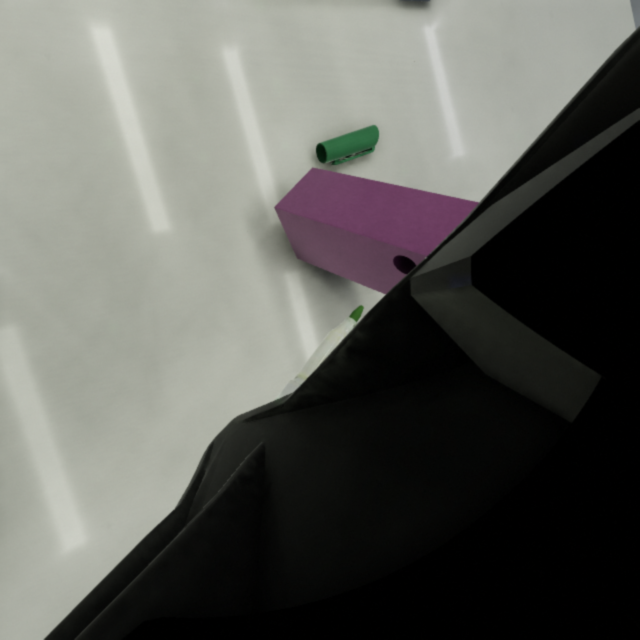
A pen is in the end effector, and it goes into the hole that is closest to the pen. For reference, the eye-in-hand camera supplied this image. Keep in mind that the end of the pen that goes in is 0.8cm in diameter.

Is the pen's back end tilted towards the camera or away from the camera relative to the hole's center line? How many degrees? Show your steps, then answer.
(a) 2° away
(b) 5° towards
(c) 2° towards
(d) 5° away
If it were straight, the pen would be seen about 66° from end-on
It's seen about 61° from end-on
Its back end leans 66 - 61 = 5° towards the camera, so its leading end points away from the camera
Answer: b
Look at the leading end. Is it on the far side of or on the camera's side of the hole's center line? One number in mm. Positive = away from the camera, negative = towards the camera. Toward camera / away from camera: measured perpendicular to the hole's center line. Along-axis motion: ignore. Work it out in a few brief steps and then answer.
Leading end at (362, 306), hole at (405, 265)
Gap along the axis ≈ 27.2 mm
Pushed straight in, it lands at (401, 252)
Its miss has a component of 8.2 px towards the camera
Scale that way ≈ 1.55 px/mm
Offset = 8.2 / 1.55 = 5.3 mm
Answer: -5.3
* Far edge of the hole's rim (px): (400, 271)
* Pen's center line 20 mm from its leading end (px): (331, 349)
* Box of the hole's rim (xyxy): [393, 255, 417, 275]
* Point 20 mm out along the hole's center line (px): (378, 302)
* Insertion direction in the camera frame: [0.58, -0.76, 0.31]
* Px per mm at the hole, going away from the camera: 1.5
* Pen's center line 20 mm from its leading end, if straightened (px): (330, 350)
